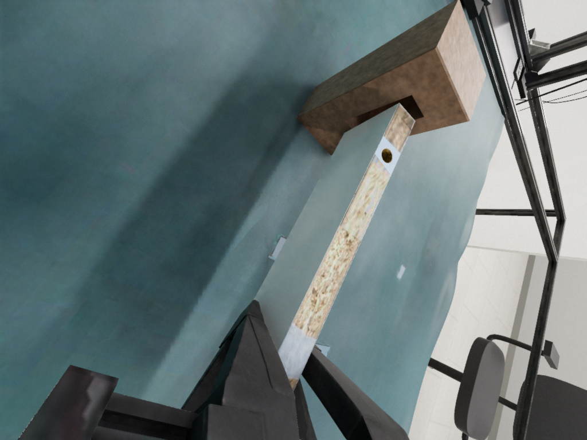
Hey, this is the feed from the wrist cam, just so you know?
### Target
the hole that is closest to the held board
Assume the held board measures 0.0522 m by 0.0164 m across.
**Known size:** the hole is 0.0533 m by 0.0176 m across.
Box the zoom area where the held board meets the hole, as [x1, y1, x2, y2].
[180, 20, 520, 360]
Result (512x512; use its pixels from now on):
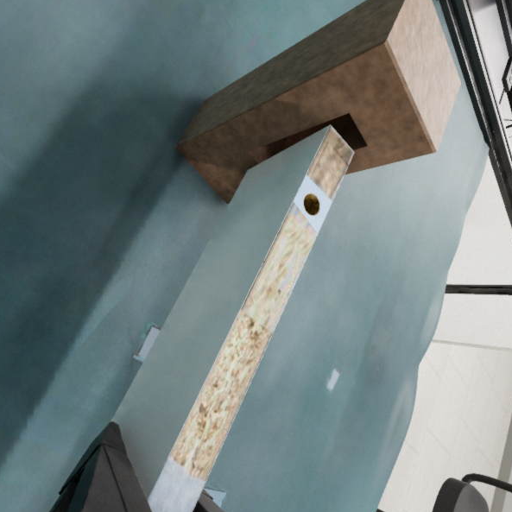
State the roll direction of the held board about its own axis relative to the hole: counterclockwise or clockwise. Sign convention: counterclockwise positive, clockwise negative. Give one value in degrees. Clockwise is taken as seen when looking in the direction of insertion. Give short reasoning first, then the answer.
Across its leading end, its midline runs from (283,150) to (305,173)
Matched to the hole, that would run from (285,149) to (303,174)
So it's rolled about 9° counterclockwise
So: 9
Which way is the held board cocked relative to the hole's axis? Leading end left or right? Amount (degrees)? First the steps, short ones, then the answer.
Leading end at (294,162)
50 mm back along its center line: (251,249)
If it were straight, that would be at (251,248)
The difference has a component of 0.6 px left
At about 2.35 px/mm, that's 0.6 / 2.35 = 0.3 mm
Its tail end leans asin(0.3 / 50) = 0° that way
So: 0 degrees
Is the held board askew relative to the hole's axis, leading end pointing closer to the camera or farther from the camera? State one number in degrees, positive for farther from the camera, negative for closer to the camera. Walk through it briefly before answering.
If it were straight, the held board would be seen about 48° from end-on
It's seen about 49° from end-on
Its tail end leans 49 - 48 = 1° farther from the camera, so its leading end points closer to the camera
So: -1
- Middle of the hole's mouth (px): (302,149)
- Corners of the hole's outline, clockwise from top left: (249,151), (349,112), (367,145), (267,175)
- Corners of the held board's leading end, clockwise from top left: (247,170), (330,124), (354,152), (268,190)
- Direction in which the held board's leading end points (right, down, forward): [0.46, -0.85, 0.26]
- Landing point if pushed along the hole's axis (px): (300,151)
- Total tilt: 1 degree
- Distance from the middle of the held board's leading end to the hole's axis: 1.9 mm
